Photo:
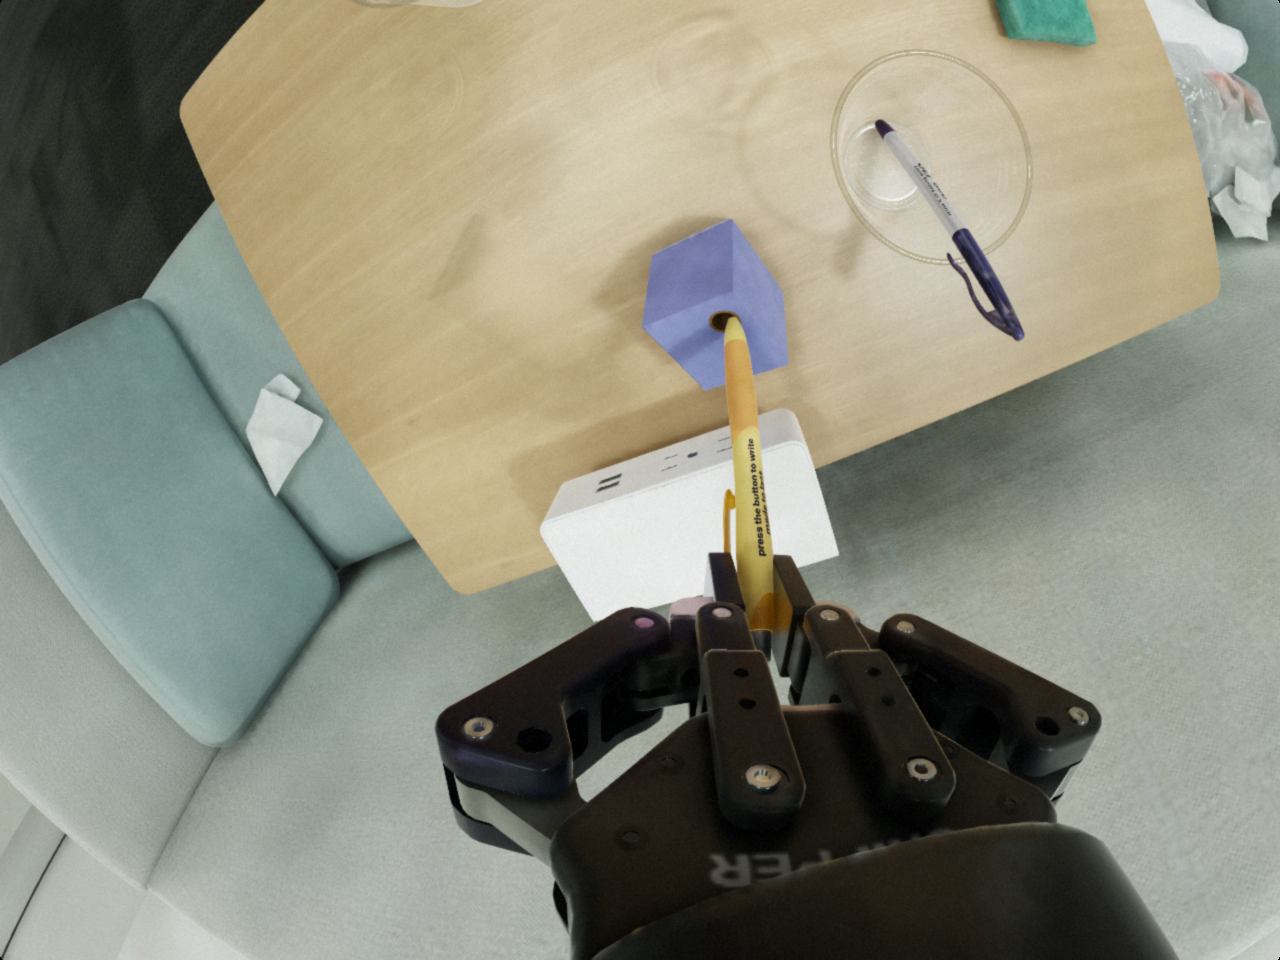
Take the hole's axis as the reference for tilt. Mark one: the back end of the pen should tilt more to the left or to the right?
left
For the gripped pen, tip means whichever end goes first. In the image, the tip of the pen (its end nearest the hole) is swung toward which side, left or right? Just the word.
left
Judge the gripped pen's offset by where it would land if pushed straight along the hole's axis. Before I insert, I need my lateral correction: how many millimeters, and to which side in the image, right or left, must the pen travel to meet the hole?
3.3 mm, left
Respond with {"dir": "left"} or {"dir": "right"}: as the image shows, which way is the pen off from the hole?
{"dir": "right"}
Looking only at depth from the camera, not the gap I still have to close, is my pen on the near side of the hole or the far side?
It's on the near side.
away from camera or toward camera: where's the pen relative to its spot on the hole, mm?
toward camera, 2.9 mm
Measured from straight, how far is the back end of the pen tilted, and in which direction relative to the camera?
4°, toward the camera
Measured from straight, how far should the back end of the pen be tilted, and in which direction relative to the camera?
4°, away from the camera
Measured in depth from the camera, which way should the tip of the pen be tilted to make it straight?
Toward the camera
